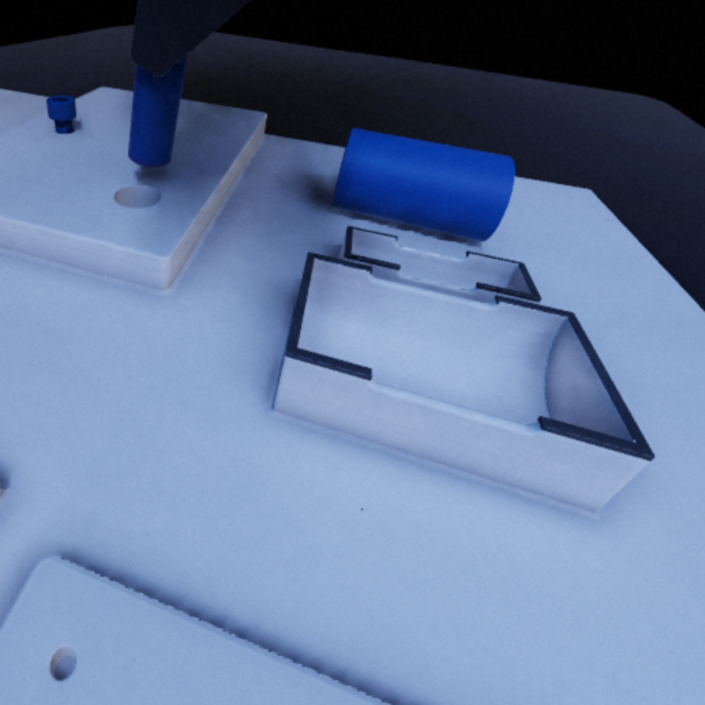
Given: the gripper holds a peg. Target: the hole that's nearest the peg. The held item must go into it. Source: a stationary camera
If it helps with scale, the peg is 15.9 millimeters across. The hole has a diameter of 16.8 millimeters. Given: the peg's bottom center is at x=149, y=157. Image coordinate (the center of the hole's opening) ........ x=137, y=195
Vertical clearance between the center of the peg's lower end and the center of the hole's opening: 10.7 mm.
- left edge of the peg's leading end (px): x=127, y=155
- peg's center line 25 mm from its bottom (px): x=157, y=91
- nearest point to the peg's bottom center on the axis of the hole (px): x=137, y=169
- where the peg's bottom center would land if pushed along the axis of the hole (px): x=149, y=183
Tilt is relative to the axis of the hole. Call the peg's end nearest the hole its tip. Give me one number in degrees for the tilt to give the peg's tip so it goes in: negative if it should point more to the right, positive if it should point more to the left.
-6°
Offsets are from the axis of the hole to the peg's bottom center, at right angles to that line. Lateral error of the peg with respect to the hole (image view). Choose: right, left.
Right
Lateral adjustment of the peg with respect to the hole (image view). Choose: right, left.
Left
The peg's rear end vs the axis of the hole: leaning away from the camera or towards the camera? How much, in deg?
towards, 4°
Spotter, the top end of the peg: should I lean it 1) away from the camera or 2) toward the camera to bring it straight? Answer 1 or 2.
1
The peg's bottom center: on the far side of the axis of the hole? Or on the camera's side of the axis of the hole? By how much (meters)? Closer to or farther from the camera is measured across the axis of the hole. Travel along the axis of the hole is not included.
far side, 0.0099 m
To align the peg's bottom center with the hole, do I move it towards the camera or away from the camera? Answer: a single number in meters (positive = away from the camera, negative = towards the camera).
-0.0099
